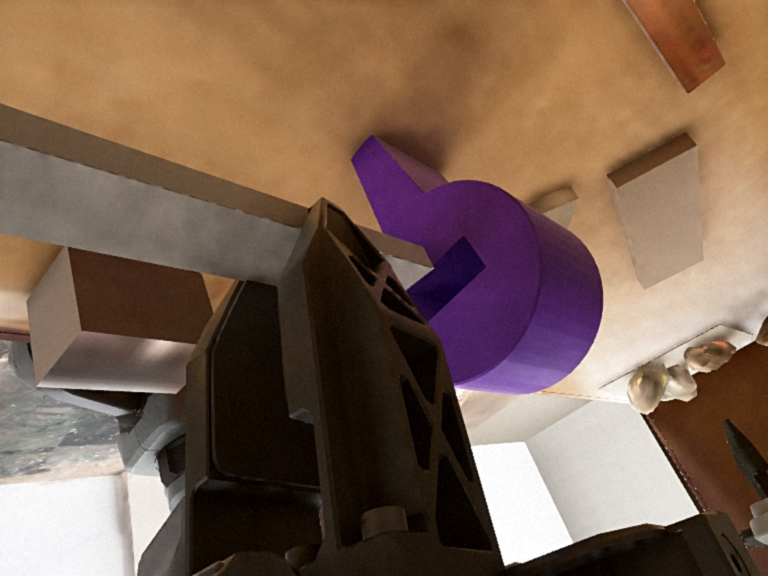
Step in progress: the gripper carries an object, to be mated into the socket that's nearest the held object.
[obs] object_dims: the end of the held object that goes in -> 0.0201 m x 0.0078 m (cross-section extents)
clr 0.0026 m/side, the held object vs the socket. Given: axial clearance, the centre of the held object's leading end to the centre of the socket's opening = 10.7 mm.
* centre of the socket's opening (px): (444, 280)
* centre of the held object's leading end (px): (402, 278)
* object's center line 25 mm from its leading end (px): (343, 261)
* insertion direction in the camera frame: [0.66, 0.19, 0.73]
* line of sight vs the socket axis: 38 degrees
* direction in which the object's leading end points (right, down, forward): [0.61, 0.15, 0.77]
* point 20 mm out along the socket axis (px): (400, 265)
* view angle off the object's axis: 38 degrees
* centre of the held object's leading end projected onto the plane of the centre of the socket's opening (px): (425, 285)
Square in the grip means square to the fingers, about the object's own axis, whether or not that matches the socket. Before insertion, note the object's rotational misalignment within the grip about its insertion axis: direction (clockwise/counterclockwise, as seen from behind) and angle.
Counterclockwise, 2°
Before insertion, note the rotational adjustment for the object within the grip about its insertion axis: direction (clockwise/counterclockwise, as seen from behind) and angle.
Clockwise, 2°
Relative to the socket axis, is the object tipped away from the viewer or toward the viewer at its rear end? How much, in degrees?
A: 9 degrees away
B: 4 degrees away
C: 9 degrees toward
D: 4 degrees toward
D
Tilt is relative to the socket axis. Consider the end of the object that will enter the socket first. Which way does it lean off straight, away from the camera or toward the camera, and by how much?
Away from the camera, 4°
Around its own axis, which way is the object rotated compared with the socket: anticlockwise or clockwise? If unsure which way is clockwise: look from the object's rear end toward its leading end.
clockwise
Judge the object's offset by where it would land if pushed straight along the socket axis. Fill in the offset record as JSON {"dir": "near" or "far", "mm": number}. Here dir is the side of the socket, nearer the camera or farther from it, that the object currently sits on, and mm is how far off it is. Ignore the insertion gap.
{"dir": "far", "mm": 5.9}
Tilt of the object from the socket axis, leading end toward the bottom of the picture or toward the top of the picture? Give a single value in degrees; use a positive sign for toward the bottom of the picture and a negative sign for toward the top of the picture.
-1
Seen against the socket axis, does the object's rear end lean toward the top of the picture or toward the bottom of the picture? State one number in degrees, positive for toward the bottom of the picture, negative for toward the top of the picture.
1
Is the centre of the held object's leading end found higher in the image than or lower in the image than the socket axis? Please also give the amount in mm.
3.1 mm lower
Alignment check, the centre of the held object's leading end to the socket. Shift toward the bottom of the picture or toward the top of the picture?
up
